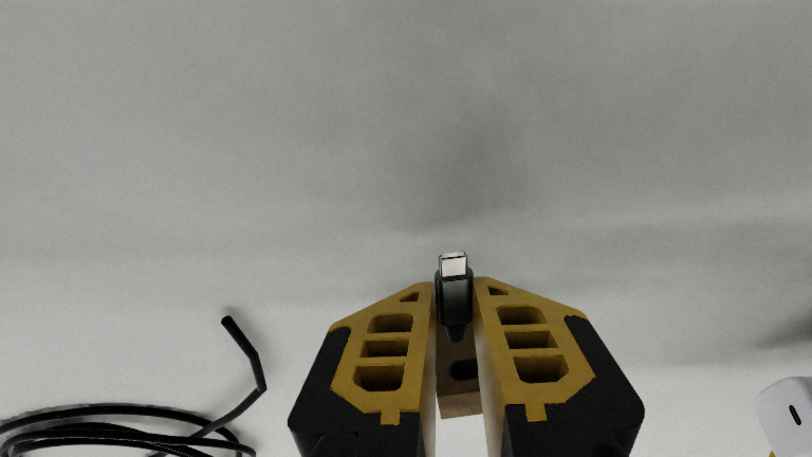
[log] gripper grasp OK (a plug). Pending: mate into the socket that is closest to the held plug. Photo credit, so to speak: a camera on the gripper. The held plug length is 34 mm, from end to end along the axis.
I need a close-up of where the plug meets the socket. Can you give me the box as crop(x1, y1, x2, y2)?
crop(360, 210, 590, 440)
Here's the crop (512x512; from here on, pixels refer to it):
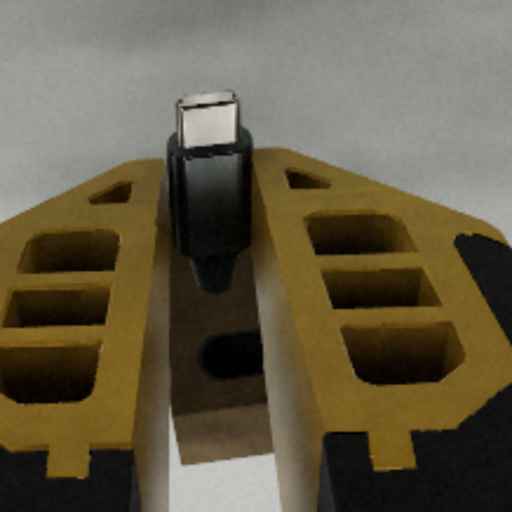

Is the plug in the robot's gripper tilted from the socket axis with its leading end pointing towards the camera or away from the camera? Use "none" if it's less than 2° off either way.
Towards

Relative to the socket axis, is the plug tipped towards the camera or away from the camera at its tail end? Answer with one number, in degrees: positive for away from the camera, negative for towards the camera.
+16

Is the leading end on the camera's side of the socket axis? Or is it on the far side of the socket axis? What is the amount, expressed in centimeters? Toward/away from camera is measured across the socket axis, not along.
0.06 cm to the camera's side

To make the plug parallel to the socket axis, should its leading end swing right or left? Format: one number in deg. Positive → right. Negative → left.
+2

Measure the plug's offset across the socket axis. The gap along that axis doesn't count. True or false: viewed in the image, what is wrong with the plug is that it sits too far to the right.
False

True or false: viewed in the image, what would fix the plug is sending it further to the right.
True
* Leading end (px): (214, 282)
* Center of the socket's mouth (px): (239, 354)
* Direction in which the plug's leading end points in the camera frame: [0.08, 0.80, 0.60]

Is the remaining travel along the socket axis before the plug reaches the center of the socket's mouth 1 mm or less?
No
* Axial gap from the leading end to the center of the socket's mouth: 2.80 cm
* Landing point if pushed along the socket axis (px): (222, 358)
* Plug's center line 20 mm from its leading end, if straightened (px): (208, 214)
